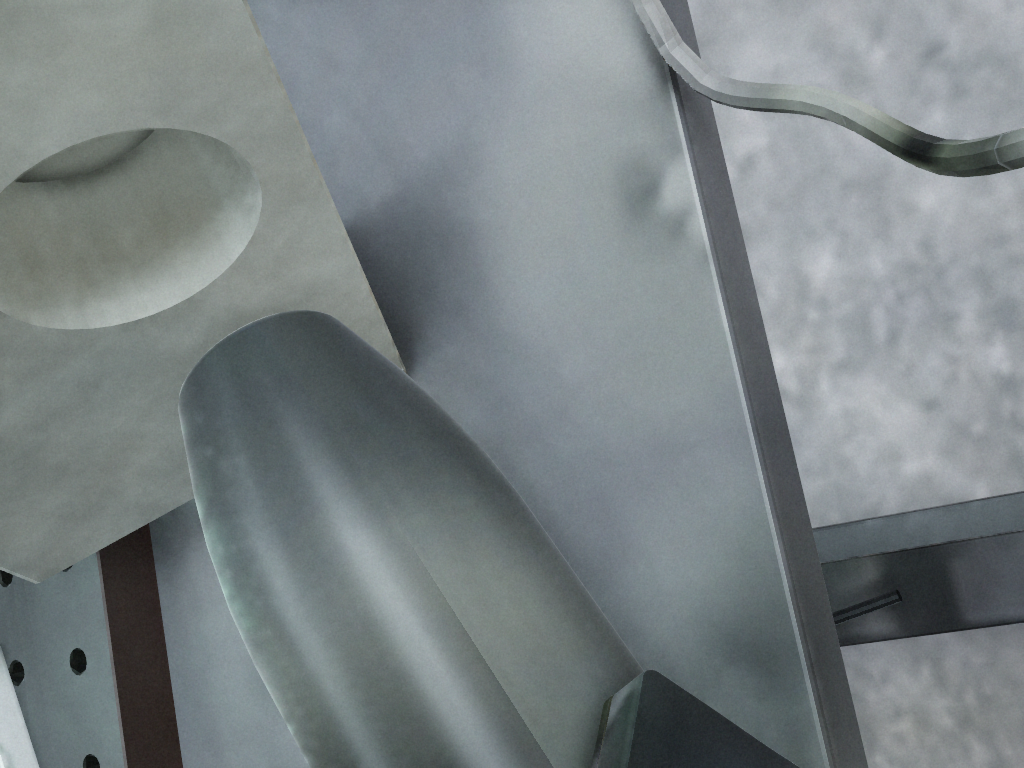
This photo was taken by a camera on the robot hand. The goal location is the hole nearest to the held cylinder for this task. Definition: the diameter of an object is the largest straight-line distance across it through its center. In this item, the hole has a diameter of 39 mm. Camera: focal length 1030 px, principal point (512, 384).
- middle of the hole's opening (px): (126, 237)
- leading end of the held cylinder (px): (259, 365)
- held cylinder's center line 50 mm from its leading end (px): (449, 670)
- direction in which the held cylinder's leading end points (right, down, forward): [-0.55, -0.75, 0.36]
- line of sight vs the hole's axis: 52°
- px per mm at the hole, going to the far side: 4.7
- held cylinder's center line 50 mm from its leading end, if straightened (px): (426, 686)
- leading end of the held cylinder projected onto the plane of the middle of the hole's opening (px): (203, 257)
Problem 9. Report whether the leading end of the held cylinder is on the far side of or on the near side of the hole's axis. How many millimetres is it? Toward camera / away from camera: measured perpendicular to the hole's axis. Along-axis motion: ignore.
far side, 11.2 mm
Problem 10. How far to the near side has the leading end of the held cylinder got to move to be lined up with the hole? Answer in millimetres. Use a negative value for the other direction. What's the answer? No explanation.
11.2
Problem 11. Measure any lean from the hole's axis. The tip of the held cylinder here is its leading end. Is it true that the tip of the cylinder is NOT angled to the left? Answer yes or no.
no
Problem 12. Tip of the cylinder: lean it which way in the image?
Right
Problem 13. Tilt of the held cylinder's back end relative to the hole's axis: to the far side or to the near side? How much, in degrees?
near side, 1°
